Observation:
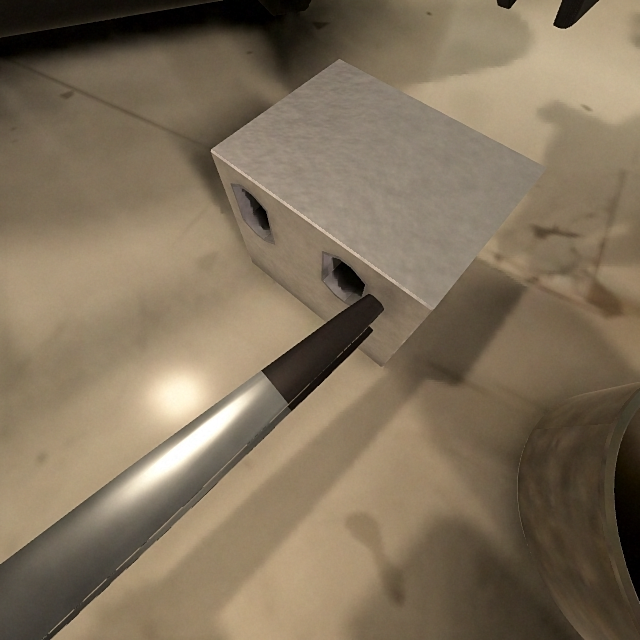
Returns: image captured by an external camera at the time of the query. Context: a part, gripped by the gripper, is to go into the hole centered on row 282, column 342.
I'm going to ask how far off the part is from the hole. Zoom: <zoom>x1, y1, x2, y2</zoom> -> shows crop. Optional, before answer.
<zoom>220, 170, 600, 550</zoom>
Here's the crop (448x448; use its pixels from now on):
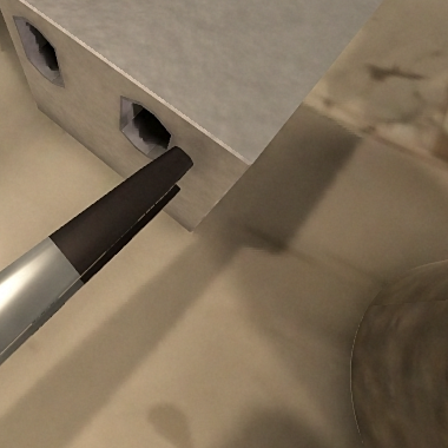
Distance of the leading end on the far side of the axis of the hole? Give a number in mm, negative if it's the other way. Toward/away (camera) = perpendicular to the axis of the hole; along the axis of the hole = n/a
-6.4
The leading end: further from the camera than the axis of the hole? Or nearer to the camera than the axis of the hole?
Nearer
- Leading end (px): (177, 169)
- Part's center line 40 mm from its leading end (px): (24, 298)
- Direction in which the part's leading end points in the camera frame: [0.75, -0.59, 0.29]
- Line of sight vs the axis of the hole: 66 degrees
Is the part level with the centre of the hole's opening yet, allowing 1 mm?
No
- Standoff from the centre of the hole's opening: 4.0 mm
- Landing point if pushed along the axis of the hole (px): (189, 157)
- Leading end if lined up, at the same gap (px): (133, 143)
